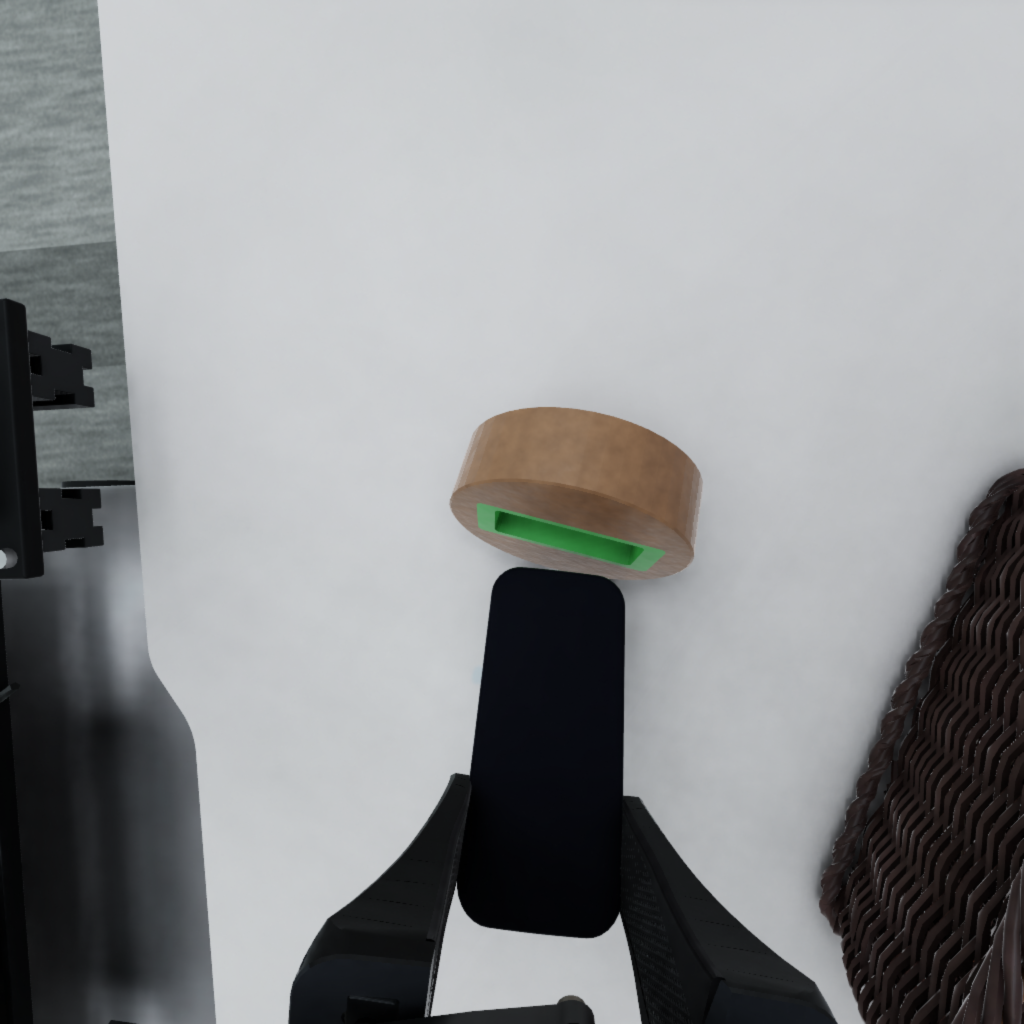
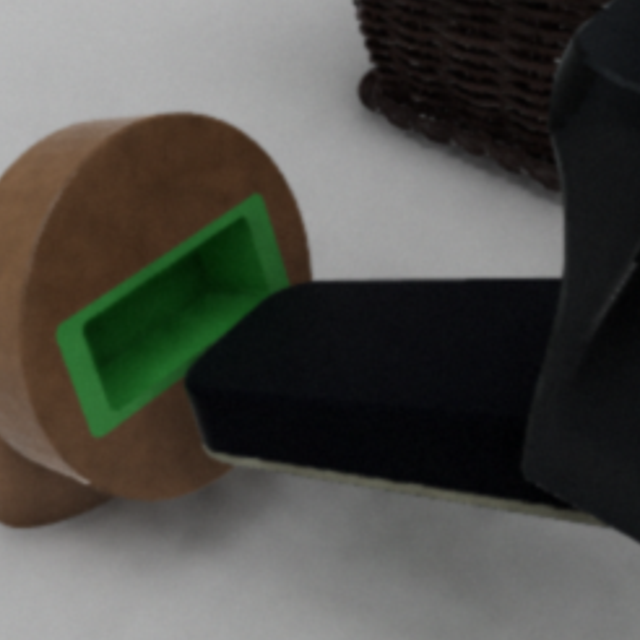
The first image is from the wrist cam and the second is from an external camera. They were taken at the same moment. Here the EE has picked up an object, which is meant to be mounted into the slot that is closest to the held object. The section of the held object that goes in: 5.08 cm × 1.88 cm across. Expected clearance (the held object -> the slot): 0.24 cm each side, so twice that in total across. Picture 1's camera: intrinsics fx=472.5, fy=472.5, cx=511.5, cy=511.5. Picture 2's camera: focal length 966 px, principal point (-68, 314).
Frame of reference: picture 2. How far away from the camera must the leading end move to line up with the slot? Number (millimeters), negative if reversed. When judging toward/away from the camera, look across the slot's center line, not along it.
-9.2
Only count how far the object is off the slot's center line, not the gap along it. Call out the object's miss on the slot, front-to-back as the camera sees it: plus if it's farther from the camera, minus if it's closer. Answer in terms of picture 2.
+9.2 mm
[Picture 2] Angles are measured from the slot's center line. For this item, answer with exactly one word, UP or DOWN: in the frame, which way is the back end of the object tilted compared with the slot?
UP
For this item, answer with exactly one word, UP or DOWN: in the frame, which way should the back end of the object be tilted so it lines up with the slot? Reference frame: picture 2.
DOWN
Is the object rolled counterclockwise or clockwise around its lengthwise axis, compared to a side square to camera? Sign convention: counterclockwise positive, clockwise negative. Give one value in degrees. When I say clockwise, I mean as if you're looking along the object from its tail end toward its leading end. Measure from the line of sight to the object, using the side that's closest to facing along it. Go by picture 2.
33
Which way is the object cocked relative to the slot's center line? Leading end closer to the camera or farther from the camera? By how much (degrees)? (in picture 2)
closer, 6 degrees
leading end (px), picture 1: (557, 575)
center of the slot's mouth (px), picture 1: (565, 539)
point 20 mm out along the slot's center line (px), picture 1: (553, 589)
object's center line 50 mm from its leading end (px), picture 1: (548, 711)
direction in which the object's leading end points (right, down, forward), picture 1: [0.10, -0.92, 0.38]
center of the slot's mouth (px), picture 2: (181, 311)
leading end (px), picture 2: (235, 364)
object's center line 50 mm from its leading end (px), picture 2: (460, 380)
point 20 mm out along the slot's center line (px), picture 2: (247, 321)
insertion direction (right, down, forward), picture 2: [-0.49, -0.12, 0.86]
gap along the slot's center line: 10.7 mm
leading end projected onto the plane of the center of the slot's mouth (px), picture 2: (201, 357)
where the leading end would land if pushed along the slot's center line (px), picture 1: (563, 550)
